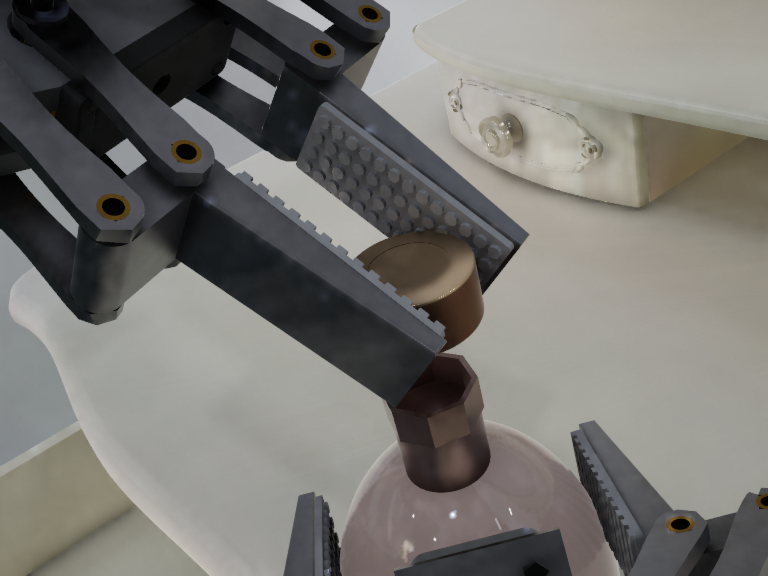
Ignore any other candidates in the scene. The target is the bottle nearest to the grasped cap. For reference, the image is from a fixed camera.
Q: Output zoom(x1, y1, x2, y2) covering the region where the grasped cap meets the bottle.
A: zoom(290, 250, 550, 510)
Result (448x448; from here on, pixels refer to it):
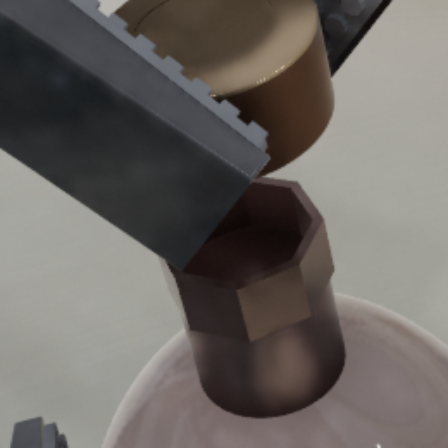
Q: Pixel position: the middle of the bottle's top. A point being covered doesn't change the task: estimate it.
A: [237, 229]
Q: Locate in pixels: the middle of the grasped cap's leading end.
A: [225, 117]
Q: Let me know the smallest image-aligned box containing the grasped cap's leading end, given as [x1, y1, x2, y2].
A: [116, 51, 335, 191]
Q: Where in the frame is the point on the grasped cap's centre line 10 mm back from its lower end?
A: [210, 56]
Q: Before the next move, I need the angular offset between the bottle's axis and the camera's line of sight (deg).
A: 49°
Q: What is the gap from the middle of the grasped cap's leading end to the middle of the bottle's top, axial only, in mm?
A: 20.1 mm
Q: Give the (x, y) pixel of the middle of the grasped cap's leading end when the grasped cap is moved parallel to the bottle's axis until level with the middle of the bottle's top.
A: [253, 230]
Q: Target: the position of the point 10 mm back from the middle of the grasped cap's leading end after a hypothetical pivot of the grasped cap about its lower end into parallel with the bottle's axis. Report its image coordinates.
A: [209, 57]
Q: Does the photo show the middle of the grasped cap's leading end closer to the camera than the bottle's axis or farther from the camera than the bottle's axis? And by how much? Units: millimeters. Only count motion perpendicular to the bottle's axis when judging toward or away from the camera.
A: closer, 1.1 mm
